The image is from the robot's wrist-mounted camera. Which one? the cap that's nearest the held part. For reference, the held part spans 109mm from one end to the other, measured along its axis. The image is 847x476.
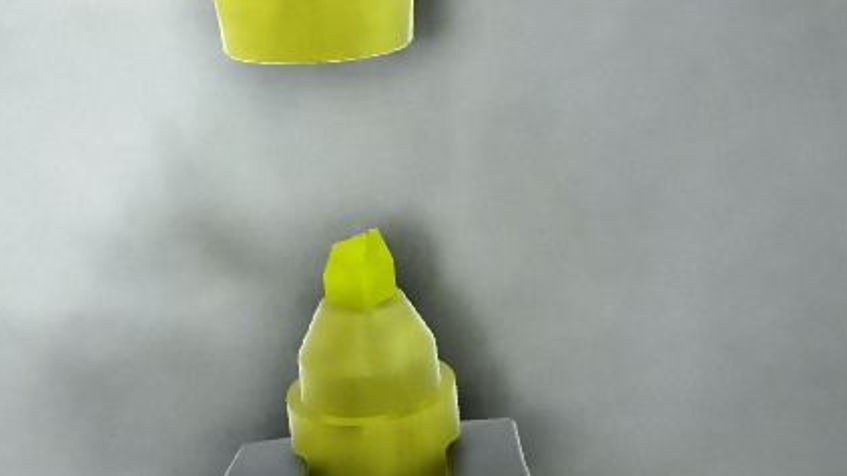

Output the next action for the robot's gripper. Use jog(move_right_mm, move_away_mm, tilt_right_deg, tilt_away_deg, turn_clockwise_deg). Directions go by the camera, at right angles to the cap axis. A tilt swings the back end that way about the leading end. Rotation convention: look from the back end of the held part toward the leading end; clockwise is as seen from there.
jog(-2.0, 0.2, -1, 1, 0)
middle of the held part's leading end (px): [357, 227]
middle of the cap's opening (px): [319, 46]
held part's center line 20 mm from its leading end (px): [379, 426]
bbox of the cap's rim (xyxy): [233, 31, 404, 62]
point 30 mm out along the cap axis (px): [348, 362]
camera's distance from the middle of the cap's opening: 11.0 cm
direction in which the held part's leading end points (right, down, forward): [-0.06, -0.96, -0.28]
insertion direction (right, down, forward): [-0.04, -0.96, -0.29]
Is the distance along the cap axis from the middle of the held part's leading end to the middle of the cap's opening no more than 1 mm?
no
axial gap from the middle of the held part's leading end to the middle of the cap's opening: 16.7 mm
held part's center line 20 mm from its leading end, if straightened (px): [374, 425]
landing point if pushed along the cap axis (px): [342, 45]
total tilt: 2°
